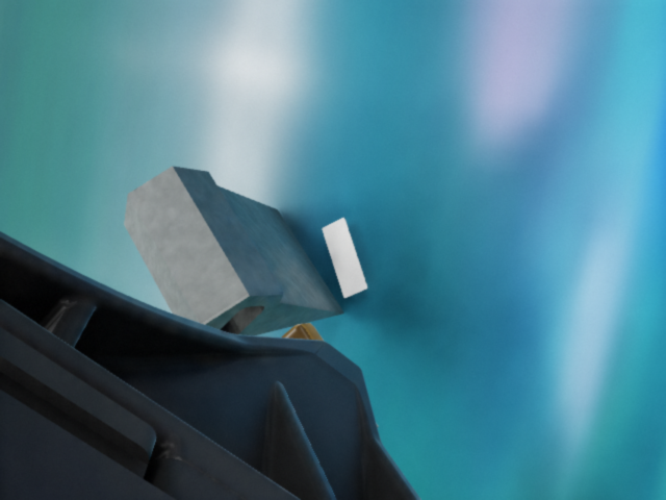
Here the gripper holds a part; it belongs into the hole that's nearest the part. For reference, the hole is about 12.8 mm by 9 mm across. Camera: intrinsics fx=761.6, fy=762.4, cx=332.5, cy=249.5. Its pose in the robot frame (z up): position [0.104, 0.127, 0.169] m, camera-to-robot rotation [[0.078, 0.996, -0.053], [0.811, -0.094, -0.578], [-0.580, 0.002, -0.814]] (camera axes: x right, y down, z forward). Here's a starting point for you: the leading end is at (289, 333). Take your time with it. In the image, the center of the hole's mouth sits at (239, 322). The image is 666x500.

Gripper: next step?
Tilt the part's rear end 2° to the left and 4° toward the viewer, pivoting on its leading end. Twist it 6° anticlockwise, as seen from its rear end. Move the part 8.6 mm to the left and 2.7 mm away from the viewer. Then guide it straight in.
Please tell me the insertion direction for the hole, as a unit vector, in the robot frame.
[-0.83, -0.56, 0.00]
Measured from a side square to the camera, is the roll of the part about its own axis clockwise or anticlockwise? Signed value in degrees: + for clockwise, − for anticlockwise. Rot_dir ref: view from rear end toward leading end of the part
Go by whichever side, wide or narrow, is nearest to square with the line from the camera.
-26
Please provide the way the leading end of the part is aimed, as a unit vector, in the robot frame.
[-0.83, -0.55, 0.07]
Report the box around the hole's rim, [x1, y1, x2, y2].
[209, 305, 268, 340]
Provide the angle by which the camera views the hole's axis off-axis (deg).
69°
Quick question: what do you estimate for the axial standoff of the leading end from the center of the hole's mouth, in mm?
9.3 mm
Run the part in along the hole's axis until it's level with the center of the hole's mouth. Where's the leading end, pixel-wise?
(269, 299)
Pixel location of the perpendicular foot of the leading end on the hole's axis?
(258, 356)
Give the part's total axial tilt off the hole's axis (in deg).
4°
